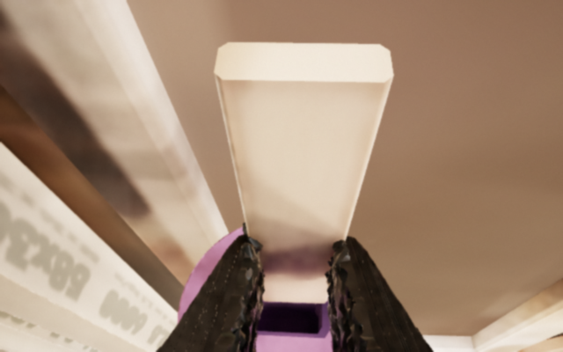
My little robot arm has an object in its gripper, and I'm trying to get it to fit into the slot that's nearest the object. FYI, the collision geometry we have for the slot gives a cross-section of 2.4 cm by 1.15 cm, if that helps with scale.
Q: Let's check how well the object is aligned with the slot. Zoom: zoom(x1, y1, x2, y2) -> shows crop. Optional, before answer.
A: zoom(190, 142, 400, 352)
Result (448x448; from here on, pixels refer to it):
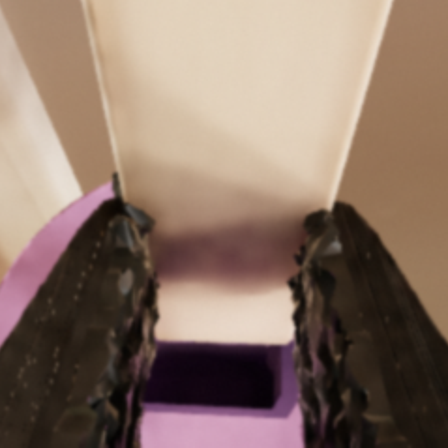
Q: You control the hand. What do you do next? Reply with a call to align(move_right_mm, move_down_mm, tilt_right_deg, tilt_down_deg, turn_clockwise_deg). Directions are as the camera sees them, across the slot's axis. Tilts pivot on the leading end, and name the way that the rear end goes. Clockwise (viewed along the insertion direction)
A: align(-4.0, 2.3, -1, 0, 1)
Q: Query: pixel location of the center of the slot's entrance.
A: [194, 361]
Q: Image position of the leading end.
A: [222, 319]
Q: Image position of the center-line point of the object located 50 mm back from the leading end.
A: [229, 132]
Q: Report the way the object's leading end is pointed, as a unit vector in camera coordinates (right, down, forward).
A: [0.02, 0.54, 0.84]
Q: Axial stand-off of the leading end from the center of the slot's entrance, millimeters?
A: Unclear from nearly end-on: probably 3 to 16 mm. A side view would settle it.
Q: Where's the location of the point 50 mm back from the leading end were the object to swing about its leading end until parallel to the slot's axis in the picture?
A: [219, 132]
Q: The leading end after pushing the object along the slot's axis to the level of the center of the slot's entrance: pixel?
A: [223, 343]
